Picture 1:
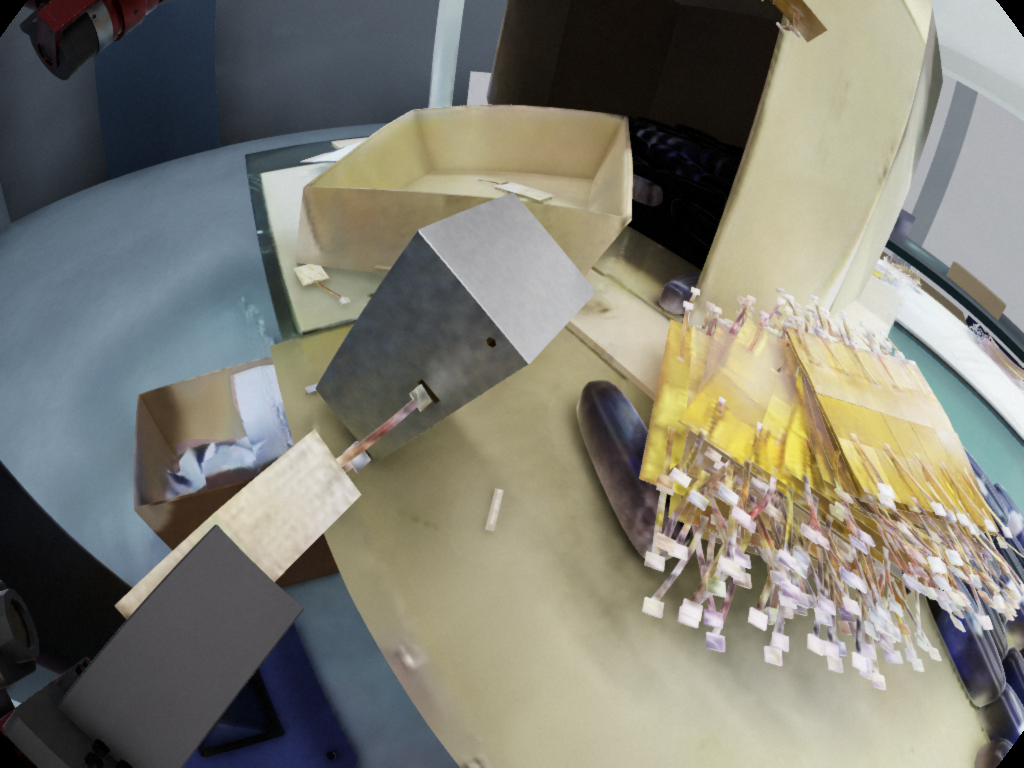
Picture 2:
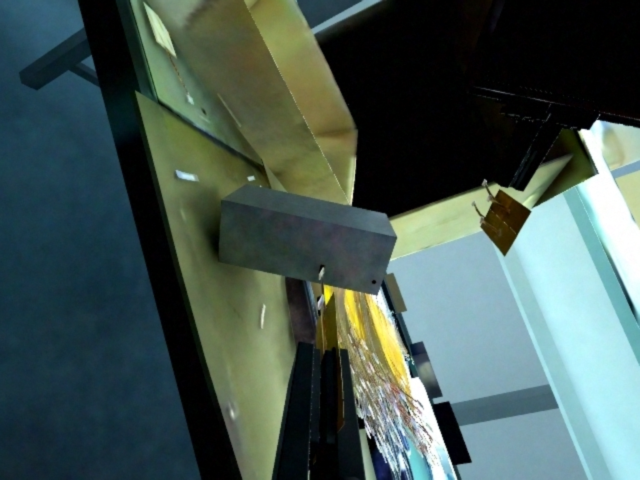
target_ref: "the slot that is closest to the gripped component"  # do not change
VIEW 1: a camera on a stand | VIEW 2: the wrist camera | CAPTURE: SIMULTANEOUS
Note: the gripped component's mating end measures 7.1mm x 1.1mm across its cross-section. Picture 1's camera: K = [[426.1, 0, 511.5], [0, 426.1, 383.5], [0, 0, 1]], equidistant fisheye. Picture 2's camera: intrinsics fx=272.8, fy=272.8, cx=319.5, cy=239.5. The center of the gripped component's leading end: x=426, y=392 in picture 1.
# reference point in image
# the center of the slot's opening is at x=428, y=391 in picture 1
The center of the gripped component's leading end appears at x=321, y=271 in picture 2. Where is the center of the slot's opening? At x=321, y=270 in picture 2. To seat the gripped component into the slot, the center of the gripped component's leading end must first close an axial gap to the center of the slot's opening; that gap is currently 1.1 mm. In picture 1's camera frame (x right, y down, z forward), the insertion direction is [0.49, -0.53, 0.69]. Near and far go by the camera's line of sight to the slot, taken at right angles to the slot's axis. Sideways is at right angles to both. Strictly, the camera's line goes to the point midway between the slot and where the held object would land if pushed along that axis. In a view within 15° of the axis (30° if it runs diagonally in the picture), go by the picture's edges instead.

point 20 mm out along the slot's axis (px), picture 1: x=390, y=426
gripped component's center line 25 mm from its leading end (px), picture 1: x=378, y=433
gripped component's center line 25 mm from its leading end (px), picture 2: x=322, y=291
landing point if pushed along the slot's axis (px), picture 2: x=321, y=270
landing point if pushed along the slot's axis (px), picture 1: x=428, y=391
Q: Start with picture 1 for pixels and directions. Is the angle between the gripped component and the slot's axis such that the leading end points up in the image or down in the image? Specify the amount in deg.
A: 1.2 degrees down
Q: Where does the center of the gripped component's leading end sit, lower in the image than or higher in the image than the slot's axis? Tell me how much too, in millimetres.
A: 0.3 mm higher
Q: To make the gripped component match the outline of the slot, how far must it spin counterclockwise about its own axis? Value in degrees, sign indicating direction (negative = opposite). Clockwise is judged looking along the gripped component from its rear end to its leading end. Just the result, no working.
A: 13.5
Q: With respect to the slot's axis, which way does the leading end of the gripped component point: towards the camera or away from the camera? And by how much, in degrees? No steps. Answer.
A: 5.0 degrees away
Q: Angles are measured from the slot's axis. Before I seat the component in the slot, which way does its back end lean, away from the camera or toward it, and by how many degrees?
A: Toward the camera, by 5.0 degrees.
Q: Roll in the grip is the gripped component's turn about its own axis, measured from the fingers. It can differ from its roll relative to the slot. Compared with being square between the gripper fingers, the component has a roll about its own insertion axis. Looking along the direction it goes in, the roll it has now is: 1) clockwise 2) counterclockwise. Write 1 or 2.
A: 1
